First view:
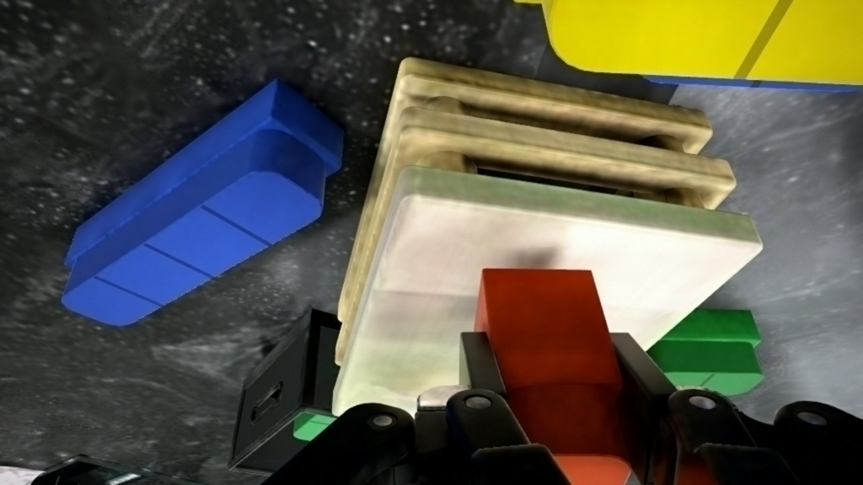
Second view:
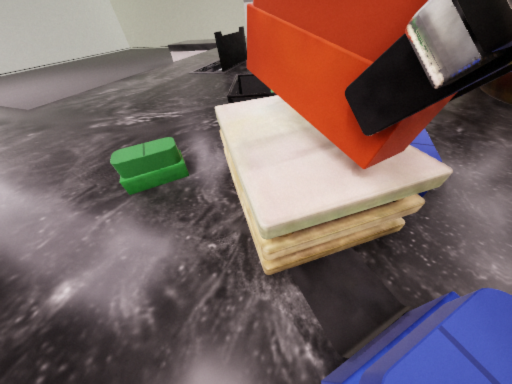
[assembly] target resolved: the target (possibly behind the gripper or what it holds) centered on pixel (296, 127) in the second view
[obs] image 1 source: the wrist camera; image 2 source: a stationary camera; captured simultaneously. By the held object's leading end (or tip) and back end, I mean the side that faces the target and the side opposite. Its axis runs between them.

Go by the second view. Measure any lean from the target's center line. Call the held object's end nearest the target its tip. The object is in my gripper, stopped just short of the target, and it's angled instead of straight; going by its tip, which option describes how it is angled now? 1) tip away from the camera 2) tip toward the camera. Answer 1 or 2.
1
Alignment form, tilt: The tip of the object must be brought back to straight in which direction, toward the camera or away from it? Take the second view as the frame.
The tip must be brought back 8° toward the camera.
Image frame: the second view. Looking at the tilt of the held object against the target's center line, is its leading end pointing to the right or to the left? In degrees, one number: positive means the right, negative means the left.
-8
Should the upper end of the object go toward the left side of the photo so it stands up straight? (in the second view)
Yes
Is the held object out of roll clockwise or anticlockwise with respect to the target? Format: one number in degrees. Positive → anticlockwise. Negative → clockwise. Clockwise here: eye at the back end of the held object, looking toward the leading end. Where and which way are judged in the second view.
11
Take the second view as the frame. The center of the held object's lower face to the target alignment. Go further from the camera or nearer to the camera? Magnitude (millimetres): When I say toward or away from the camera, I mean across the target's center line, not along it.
5.2 mm further
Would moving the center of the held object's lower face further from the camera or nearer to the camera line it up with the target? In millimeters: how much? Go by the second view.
5.2 mm further
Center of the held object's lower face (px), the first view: (508, 396)
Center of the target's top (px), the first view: (502, 349)
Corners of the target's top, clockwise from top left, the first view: (401, 194), (771, 246), (555, 430), (328, 417)
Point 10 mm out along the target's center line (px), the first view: (505, 374)
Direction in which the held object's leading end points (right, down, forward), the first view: [-0.02, -0.68, 0.73]
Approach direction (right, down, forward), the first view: [-0.03, -0.81, 0.59]
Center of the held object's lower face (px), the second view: (308, 101)
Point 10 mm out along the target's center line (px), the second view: (298, 115)
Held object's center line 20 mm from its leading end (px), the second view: (317, 67)
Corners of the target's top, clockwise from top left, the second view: (213, 105), (310, 89), (458, 170), (260, 229)
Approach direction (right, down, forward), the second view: [0.07, 0.71, 0.70]
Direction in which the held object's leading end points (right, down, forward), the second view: [-0.04, 0.58, 0.81]
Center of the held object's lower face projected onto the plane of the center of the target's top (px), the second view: (304, 131)
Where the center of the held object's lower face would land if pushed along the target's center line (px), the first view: (502, 340)
